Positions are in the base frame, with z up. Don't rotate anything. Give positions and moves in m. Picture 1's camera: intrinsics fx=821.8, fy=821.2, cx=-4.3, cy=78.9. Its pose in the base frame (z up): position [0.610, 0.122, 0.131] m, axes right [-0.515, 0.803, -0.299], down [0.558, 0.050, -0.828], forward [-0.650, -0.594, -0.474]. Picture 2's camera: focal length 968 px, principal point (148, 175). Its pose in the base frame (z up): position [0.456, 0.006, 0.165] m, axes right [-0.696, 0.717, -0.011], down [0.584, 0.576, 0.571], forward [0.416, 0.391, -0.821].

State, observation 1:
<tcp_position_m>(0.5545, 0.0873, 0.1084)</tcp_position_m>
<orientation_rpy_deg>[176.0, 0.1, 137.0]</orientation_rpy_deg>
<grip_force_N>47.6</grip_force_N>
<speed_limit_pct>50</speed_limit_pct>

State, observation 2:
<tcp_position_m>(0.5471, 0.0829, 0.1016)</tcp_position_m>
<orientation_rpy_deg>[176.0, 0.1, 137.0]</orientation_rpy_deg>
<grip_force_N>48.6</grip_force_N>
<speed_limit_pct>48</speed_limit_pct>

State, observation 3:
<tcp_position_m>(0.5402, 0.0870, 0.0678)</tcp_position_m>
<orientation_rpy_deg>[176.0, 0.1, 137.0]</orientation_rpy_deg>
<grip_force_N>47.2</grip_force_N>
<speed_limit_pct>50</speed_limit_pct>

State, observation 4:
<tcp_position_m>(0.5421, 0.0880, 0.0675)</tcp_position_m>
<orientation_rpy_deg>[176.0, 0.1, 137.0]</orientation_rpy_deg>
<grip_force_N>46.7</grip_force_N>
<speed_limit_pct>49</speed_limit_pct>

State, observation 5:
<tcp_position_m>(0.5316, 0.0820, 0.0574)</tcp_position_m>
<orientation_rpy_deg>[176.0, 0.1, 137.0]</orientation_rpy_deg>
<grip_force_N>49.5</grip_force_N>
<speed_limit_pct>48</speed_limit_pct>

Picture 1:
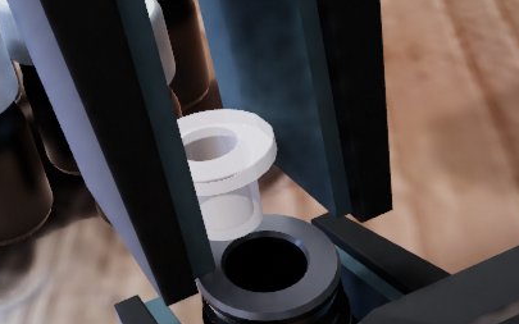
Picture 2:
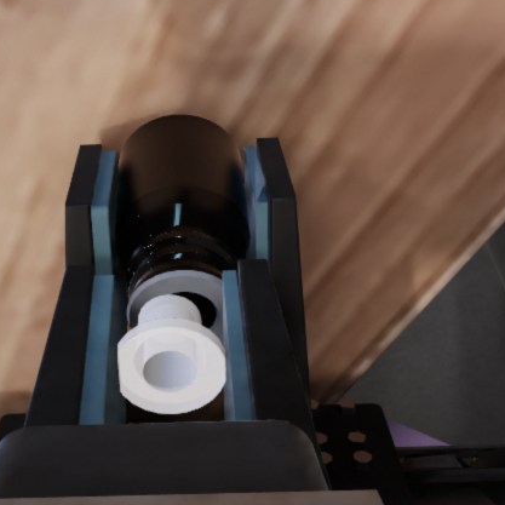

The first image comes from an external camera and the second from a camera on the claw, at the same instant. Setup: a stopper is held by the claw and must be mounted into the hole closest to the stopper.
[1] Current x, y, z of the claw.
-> (0.5316, 0.0820, 0.0574)
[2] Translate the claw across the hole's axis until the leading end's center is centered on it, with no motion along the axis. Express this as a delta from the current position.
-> (0.0016, 0.0050, 0.0000)
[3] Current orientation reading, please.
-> [176.0, 0.1, 137.0]
